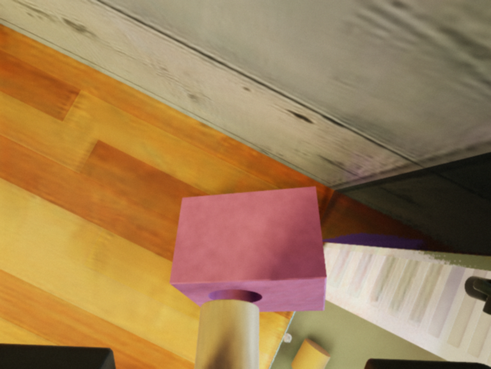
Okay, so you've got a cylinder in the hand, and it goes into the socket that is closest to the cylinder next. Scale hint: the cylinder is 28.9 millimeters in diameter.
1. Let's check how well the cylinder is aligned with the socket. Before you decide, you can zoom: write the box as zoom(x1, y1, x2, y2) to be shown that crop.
zoom(140, 209, 300, 369)
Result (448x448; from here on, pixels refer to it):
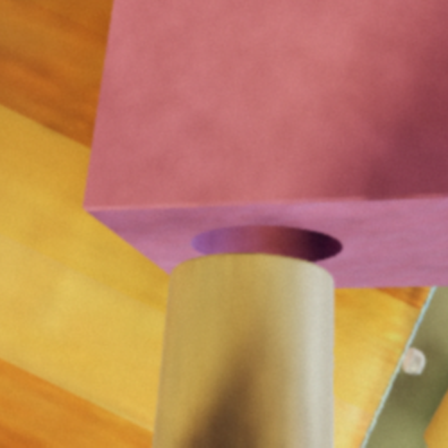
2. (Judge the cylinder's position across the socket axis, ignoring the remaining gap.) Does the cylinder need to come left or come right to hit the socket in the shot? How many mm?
Right, 2.5 mm
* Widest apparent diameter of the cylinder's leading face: 163 px
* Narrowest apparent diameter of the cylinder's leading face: 46 px
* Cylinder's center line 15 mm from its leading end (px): (247, 368)
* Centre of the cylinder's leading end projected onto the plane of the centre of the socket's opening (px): (254, 220)
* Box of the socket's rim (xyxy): [190, 225, 342, 264]
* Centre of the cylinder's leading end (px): (252, 275)
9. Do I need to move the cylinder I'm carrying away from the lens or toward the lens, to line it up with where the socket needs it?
I need to move it away from the lens.
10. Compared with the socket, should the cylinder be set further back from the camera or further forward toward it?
Further back
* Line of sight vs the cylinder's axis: 75°
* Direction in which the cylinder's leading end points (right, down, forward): [0.02, -0.80, 0.59]
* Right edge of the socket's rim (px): (342, 248)
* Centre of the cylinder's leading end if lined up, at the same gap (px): (264, 297)
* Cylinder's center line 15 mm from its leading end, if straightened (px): (247, 369)
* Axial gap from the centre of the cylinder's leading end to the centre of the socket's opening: 9.7 mm
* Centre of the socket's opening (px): (266, 246)
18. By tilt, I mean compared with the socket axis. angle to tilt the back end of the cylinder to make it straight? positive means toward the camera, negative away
-3°
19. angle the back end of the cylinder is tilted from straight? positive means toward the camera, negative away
+3°
